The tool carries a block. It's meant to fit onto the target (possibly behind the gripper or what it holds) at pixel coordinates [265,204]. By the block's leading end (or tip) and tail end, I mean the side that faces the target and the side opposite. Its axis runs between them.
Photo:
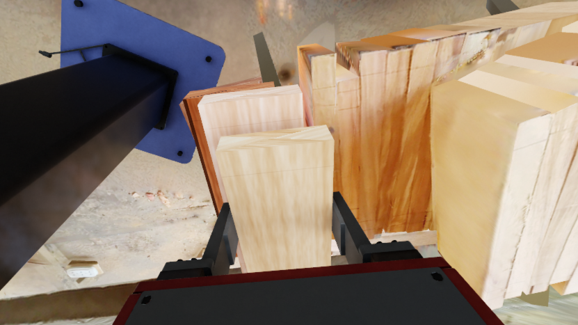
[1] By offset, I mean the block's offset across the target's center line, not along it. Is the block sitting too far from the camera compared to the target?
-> Yes

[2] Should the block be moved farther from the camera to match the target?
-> No

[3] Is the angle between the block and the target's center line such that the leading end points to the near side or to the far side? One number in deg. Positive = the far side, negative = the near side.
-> -1

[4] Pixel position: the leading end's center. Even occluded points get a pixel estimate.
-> [284, 227]

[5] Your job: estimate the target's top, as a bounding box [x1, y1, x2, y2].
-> [196, 92, 309, 274]

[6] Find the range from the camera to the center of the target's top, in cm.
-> 22.0 cm

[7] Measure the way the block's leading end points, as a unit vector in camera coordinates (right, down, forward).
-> [-0.01, -0.50, 0.87]

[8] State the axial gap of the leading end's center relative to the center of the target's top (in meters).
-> 0.0092

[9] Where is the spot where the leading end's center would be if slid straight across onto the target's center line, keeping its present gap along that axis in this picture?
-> [265, 212]

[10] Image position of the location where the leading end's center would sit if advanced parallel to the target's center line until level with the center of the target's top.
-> [283, 219]

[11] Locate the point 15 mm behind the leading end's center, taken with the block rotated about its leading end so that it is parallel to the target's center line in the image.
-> [286, 241]
